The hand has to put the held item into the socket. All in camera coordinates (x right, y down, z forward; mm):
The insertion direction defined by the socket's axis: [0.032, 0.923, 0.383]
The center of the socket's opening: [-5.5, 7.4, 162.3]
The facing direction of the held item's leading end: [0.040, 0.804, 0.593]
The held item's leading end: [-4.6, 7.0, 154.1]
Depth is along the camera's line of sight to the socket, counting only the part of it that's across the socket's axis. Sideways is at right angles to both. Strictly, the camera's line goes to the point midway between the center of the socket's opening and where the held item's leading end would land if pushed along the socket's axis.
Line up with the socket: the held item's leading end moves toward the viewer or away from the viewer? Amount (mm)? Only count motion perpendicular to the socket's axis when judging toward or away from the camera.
7.5 mm away

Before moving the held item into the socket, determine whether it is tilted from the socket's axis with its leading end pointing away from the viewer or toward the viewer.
away

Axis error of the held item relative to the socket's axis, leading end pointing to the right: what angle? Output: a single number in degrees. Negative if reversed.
1

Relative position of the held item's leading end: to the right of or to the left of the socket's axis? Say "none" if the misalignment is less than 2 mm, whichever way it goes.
none
